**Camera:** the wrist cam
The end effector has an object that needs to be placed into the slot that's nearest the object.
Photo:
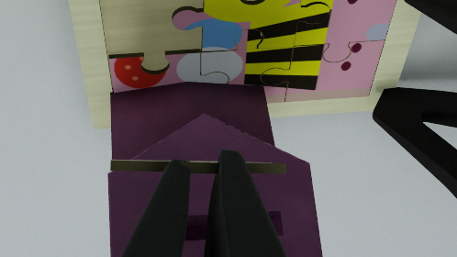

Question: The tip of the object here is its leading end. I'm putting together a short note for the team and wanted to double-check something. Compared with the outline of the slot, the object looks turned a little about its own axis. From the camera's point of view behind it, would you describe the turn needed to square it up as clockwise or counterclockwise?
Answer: Counterclockwise
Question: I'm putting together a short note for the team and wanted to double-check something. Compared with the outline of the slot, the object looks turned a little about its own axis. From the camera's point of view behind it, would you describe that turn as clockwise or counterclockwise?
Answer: Clockwise
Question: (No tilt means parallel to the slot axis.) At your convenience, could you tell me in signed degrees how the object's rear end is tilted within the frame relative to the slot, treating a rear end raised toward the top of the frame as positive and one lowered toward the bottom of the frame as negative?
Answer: -16°
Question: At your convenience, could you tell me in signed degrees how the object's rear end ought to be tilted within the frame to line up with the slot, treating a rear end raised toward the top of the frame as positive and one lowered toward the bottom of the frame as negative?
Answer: +16°
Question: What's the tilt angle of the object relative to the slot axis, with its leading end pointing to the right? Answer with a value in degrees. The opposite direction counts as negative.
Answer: -2
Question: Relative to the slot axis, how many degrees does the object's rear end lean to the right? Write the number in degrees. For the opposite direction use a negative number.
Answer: 2
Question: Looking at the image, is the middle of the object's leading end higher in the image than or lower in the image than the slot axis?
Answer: higher
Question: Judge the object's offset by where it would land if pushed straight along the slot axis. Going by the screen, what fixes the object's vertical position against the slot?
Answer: Bring it lower
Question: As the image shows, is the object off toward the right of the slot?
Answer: No
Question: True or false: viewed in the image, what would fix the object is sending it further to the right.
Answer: True
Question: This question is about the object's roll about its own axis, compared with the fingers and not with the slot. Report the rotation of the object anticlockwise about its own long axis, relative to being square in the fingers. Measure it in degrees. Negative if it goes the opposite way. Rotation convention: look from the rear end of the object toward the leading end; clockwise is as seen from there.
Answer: 7
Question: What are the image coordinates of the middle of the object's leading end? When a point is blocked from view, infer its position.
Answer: (178, 164)
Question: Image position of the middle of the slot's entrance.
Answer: (214, 226)
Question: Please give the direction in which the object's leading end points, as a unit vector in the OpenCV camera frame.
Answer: [-0.04, 0.10, 0.99]
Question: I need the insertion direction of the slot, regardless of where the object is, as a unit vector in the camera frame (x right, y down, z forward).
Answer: [-0.01, 0.37, 0.93]
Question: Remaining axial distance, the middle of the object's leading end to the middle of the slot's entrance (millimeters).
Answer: Unclear from nearly end-on: about 15 to 35 mm. A side view would settle it.
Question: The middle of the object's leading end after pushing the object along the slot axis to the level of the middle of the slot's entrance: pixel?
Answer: (173, 193)
